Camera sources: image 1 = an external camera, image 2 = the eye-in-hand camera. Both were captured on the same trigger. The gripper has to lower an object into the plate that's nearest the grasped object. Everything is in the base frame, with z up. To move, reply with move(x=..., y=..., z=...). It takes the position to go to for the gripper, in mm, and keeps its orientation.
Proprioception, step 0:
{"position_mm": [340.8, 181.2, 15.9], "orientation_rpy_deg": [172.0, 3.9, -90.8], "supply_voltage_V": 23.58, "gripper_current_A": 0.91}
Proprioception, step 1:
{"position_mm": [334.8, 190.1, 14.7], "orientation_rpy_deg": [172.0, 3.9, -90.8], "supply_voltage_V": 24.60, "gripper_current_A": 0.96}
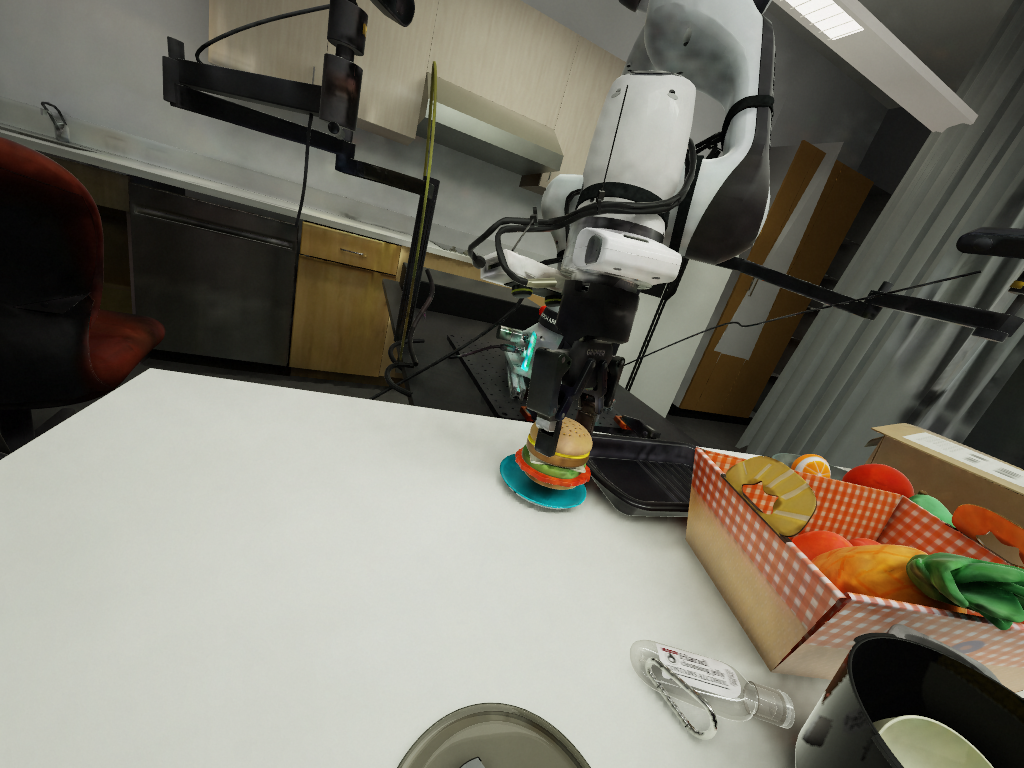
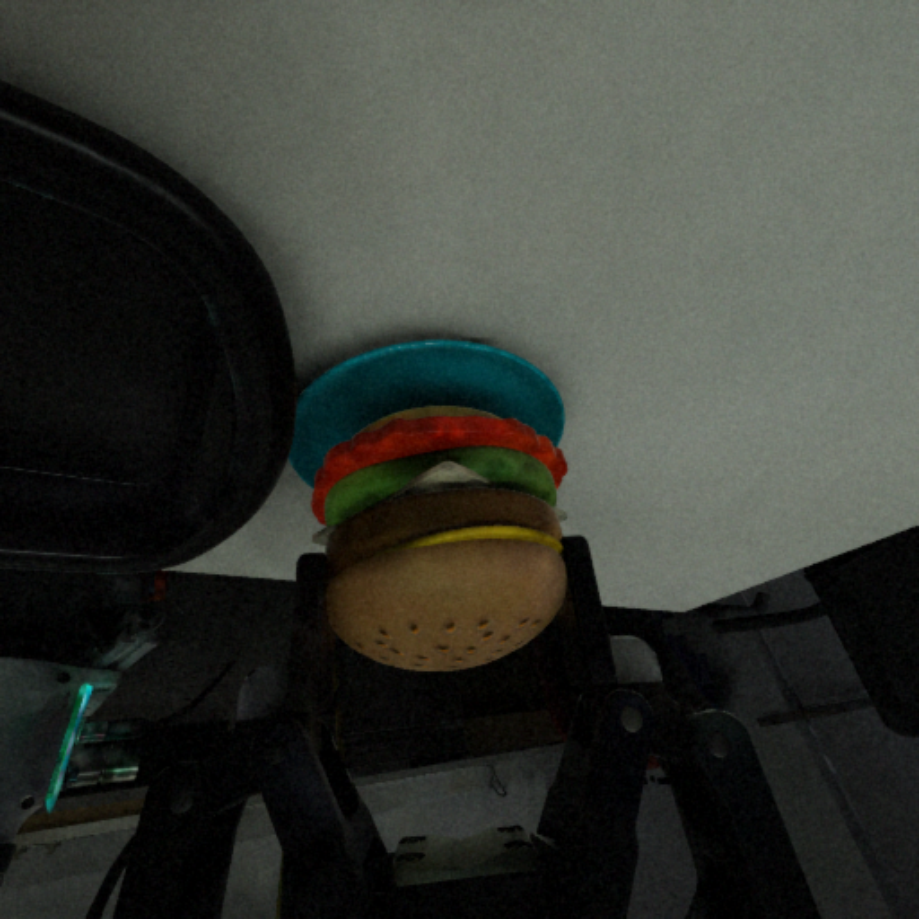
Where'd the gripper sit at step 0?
[340.8, 181.2, 15.9]

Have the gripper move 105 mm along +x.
move(x=439.8, y=190.1, z=14.7)
